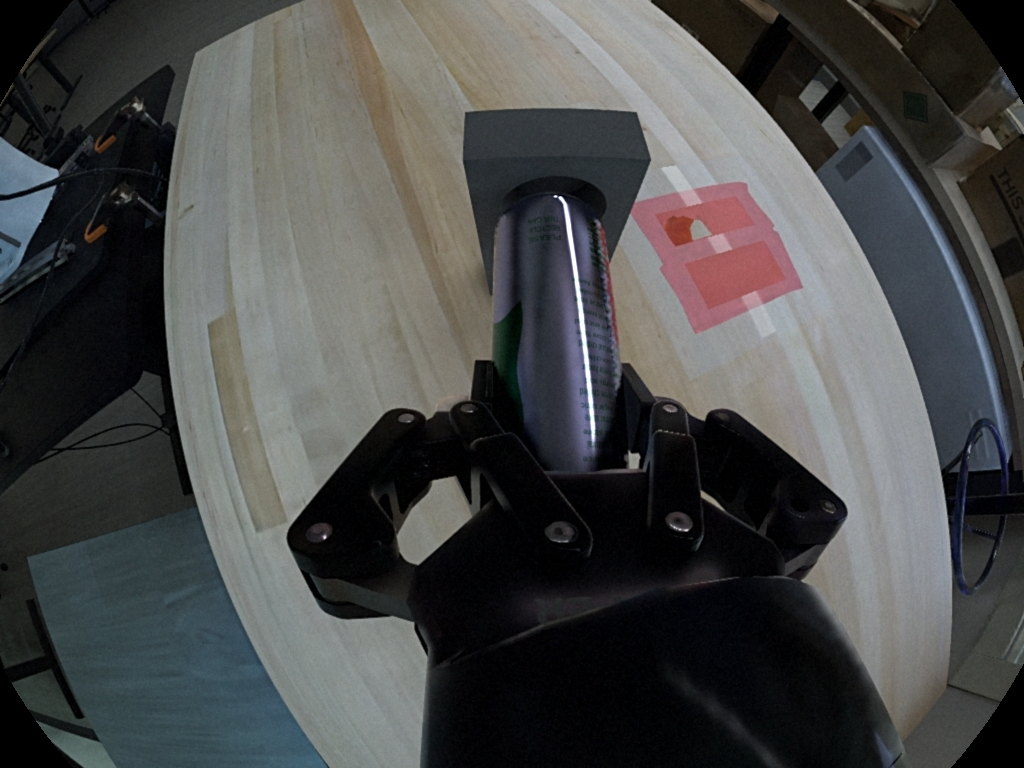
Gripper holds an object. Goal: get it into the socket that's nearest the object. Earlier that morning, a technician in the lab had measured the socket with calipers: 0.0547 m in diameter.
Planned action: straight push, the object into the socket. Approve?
Not yet. Swing the object's tail end 9° to the far side, pivoting on its leading end. Shift the object 3.2 mm right and 3.7 mm to the far side. Then slide it straight in.
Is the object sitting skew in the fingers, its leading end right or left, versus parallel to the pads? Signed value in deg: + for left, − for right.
0
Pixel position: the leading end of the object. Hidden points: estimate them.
(548, 222)
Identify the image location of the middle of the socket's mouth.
(553, 209)
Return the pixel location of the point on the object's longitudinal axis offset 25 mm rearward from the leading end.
(551, 262)
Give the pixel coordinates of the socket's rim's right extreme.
(606, 206)
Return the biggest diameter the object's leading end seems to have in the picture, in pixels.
92
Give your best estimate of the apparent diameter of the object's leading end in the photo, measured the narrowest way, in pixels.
60
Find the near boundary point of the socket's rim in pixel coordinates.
(550, 176)
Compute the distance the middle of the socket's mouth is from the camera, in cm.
21.2 cm
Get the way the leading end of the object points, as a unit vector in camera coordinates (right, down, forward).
[0.00, -0.94, 0.33]
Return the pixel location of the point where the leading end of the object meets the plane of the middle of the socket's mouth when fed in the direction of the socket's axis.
(547, 205)
